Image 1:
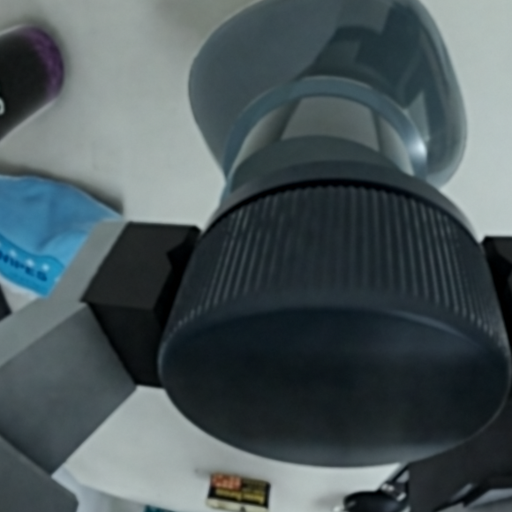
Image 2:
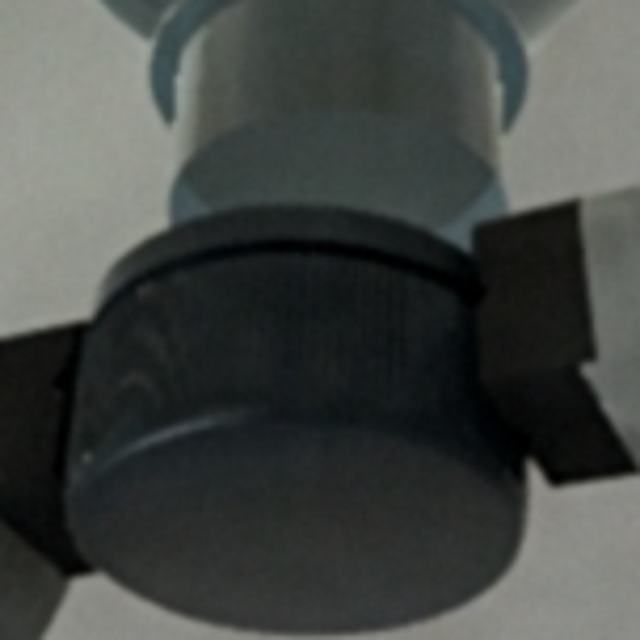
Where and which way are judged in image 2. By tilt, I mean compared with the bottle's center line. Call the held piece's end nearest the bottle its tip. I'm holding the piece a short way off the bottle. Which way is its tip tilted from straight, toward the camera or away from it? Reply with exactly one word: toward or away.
away
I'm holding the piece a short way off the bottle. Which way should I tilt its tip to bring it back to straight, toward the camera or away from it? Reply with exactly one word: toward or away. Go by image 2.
toward
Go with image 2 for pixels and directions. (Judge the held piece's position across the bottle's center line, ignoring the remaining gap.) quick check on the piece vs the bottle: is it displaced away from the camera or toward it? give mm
away from the camera, 1.3 mm
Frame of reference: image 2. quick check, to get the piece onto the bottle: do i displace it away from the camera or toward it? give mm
toward the camera, 1.3 mm
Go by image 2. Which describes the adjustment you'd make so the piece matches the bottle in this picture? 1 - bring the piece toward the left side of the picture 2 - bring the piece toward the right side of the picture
2
